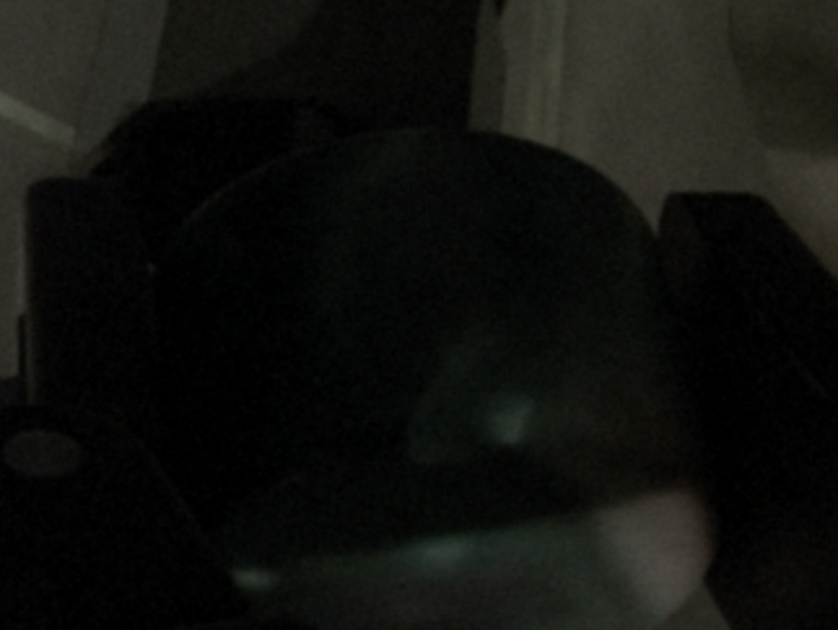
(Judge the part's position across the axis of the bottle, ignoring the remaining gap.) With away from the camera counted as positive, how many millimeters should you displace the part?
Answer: 4 mm
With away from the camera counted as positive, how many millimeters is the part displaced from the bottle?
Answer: -4 mm
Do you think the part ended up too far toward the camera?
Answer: Yes
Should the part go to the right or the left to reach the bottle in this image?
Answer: The left
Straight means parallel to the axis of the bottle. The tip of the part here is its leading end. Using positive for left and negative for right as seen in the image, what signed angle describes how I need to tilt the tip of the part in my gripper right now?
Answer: -13°
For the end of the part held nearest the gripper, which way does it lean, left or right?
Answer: right
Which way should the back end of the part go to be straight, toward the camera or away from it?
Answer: Away from the camera, by 4°.
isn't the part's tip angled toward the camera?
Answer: no
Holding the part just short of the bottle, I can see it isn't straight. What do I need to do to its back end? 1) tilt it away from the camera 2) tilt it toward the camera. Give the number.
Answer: 1
